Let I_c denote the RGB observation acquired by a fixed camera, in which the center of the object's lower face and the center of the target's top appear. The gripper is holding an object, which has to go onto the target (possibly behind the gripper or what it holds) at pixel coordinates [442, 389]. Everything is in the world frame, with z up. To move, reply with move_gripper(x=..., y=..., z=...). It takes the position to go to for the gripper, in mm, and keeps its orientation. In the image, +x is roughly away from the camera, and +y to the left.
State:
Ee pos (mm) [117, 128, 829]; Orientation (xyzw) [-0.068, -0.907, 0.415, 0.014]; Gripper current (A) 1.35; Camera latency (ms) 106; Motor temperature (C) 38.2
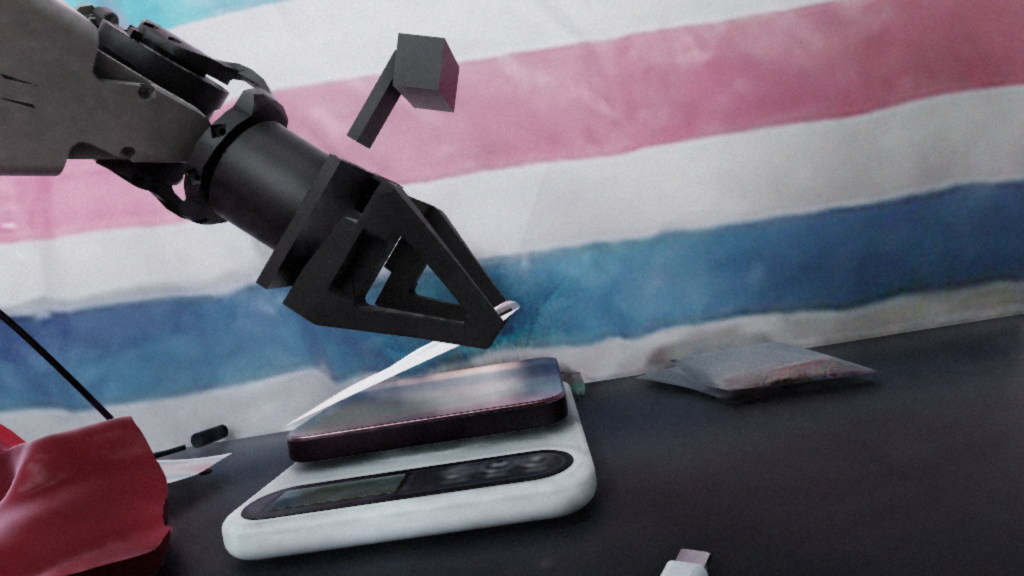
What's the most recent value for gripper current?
1.35 A
